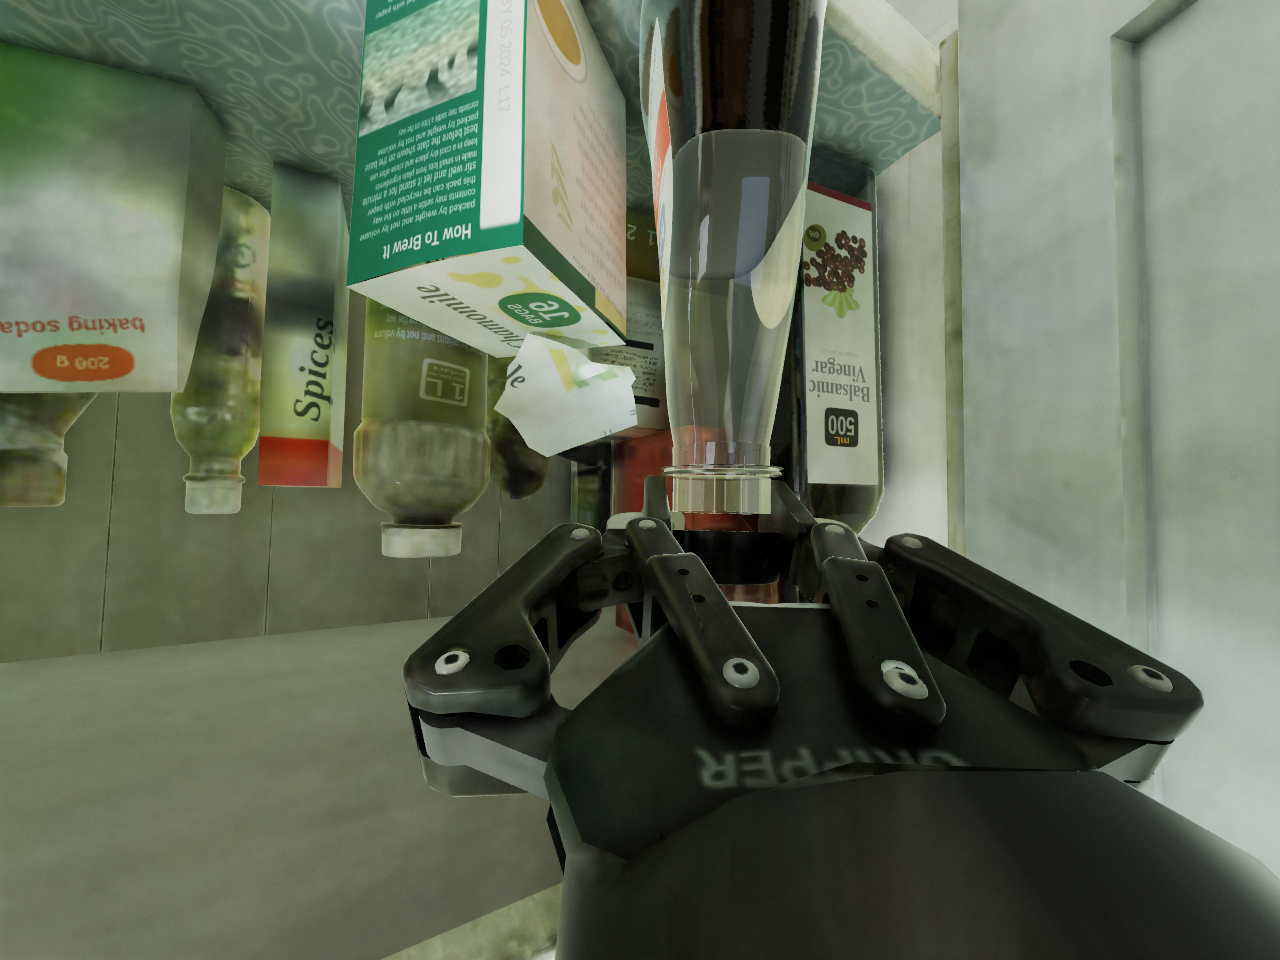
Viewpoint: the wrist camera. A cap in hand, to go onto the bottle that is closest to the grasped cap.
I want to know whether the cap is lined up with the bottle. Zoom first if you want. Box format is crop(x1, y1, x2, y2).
crop(620, 420, 830, 630)
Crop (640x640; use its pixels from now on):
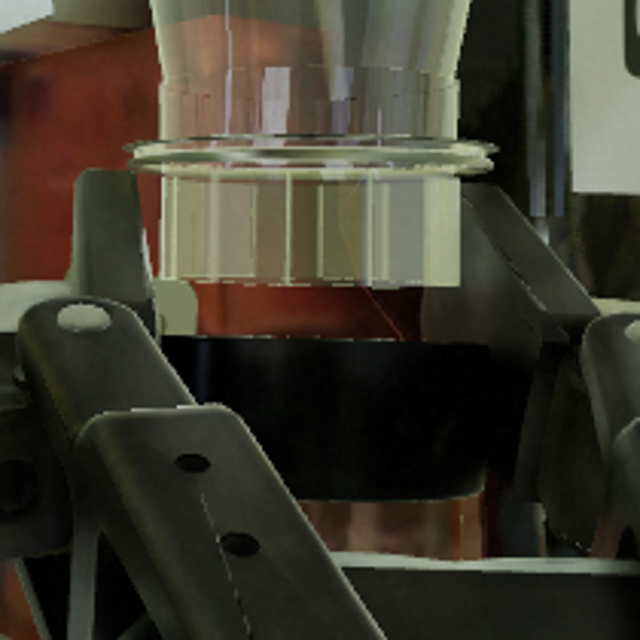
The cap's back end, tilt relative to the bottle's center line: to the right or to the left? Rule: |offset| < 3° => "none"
none
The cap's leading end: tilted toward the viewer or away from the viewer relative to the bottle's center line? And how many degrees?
away, 4°
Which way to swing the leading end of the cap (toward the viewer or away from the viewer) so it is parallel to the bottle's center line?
toward
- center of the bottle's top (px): (304, 281)
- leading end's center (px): (300, 339)
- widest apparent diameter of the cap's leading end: 369 px
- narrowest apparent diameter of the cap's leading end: 6 px
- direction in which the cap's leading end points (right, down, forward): [0.03, -0.99, 0.12]
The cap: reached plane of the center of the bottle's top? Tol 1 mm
no
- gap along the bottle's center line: 6.3 mm
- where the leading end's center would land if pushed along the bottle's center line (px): (301, 283)
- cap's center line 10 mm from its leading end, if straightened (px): (299, 428)
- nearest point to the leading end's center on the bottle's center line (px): (303, 334)
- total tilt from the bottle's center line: 5°
